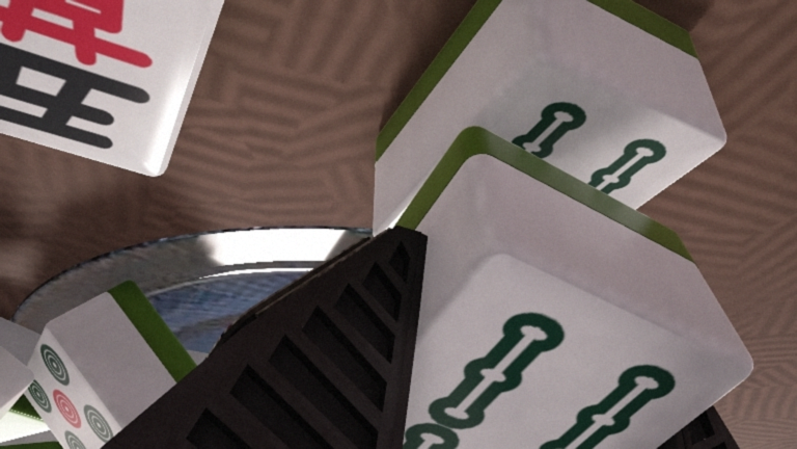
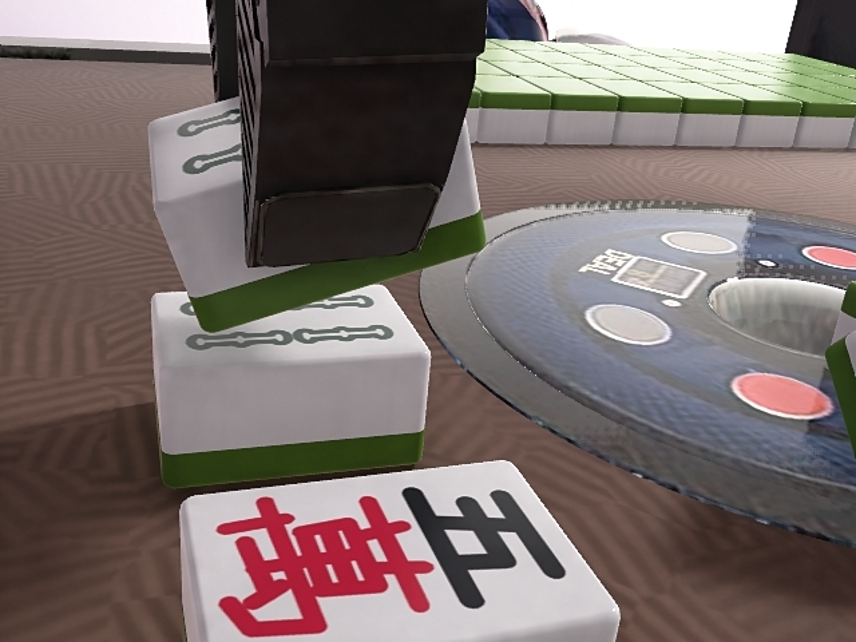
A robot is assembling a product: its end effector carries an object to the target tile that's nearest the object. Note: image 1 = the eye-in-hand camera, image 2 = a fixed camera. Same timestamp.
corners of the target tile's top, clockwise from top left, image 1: x=540, y=49, x=737, y=143, x=527, y=290, x=366, y=242
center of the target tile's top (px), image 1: x=532, y=198
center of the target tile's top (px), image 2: x=286, y=319
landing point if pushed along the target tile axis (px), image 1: x=469, y=203
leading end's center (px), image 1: x=475, y=301
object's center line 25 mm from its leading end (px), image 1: x=498, y=445
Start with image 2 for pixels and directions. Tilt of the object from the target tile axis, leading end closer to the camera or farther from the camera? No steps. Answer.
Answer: farther
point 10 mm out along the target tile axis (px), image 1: x=539, y=249
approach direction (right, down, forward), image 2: [-0.08, 0.91, 0.40]
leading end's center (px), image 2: x=330, y=244
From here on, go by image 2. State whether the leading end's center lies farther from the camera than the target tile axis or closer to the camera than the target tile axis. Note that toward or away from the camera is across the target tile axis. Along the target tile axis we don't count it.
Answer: closer
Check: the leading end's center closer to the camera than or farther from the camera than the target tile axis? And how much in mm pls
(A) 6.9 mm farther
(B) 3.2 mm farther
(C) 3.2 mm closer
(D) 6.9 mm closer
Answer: D
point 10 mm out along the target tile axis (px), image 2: x=287, y=271
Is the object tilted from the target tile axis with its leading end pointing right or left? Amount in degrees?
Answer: right, 16 degrees
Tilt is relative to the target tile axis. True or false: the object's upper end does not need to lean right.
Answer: false
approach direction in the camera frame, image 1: [0.01, -0.82, 0.58]
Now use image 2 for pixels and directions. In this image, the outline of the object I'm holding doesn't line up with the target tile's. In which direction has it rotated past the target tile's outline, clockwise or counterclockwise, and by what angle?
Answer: Clockwise, 2°.
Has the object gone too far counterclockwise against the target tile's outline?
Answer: No
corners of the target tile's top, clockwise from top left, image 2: x=149, y=290, x=385, y=281, x=435, y=352, x=158, y=369
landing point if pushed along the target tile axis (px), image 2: x=326, y=336
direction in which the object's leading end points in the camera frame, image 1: [-0.02, -0.58, 0.81]
